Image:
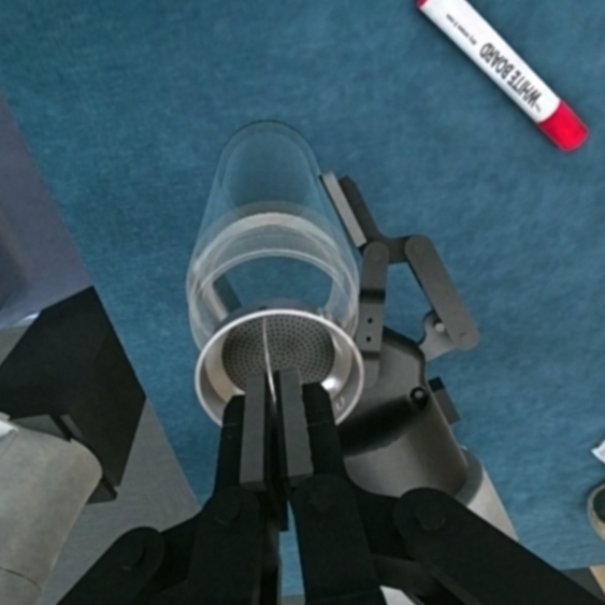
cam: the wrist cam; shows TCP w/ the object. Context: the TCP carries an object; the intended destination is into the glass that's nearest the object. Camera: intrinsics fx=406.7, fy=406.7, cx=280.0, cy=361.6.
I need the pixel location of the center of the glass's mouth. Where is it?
(274, 326)

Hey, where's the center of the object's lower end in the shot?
(278, 357)

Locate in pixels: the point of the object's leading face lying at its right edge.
(341, 354)

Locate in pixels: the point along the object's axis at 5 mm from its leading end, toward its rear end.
(279, 366)

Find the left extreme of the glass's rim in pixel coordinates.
(198, 330)

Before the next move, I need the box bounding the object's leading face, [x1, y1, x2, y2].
[215, 300, 341, 405]

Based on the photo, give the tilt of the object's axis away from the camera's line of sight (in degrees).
35

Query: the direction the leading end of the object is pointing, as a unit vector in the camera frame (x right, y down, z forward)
[-0.04, -0.58, 0.82]

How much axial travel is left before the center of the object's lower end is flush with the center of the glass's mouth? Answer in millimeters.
18.7 mm

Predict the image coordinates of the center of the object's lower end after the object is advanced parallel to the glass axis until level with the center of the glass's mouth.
(276, 325)

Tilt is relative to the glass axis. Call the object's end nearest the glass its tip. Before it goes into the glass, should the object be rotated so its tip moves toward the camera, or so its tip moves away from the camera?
It should be rotated so its tip moves toward the camera.

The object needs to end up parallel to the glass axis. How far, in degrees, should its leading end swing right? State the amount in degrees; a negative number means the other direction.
0
